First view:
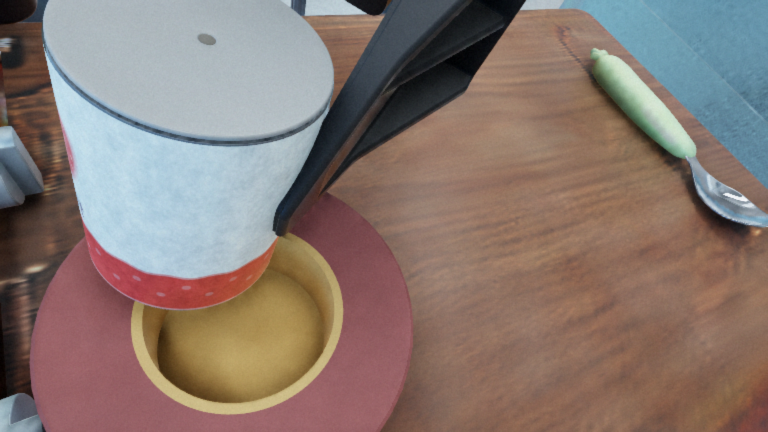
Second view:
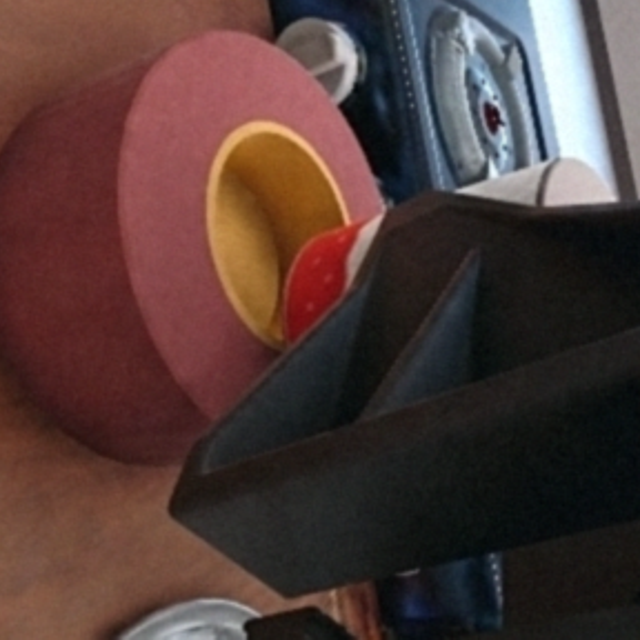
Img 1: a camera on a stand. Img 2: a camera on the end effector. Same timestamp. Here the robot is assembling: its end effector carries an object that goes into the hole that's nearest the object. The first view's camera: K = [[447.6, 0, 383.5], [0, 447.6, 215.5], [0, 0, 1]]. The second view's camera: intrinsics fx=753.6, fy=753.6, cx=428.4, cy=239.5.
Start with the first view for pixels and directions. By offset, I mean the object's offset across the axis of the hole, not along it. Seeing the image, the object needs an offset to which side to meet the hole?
The right
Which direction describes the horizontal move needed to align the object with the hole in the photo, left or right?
Right
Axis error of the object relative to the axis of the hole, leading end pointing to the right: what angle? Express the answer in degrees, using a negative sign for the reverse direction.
-8
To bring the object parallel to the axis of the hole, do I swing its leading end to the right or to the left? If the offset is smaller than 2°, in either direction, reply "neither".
right
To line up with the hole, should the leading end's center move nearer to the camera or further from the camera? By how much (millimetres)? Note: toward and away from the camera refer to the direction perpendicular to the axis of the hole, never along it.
21.2 mm nearer
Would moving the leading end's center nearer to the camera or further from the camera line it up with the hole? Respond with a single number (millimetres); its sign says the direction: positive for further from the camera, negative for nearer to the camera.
-21.2
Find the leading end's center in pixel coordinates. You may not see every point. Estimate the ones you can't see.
[188, 233]
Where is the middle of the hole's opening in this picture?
[244, 307]
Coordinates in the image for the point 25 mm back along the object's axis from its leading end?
[194, 174]
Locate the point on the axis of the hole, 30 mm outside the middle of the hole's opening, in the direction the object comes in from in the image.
[242, 250]
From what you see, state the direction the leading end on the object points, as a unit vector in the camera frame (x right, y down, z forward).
[-0.37, 0.56, 0.74]
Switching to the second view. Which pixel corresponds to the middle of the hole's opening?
[291, 237]
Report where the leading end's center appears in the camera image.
[352, 328]
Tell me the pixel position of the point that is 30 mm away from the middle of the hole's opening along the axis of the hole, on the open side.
[407, 208]
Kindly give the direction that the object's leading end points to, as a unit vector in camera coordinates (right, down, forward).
[-0.81, 0.23, 0.54]
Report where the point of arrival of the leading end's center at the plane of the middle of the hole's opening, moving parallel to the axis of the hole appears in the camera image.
[329, 332]
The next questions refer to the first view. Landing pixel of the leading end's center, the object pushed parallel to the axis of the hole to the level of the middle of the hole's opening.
[190, 245]
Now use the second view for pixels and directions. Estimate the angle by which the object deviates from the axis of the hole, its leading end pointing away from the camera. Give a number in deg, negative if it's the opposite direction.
+8
